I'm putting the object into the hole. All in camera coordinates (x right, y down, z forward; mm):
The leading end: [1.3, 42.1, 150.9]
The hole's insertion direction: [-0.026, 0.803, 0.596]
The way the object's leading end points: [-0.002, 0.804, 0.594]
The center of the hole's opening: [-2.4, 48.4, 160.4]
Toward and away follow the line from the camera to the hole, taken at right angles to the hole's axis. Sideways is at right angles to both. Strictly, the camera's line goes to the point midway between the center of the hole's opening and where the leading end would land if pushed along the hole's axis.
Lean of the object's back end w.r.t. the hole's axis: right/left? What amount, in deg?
Left, 1 deg

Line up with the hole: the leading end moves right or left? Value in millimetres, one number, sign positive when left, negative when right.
3.5

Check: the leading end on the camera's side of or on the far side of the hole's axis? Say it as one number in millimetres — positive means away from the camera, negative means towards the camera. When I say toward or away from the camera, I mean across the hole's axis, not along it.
-3.8
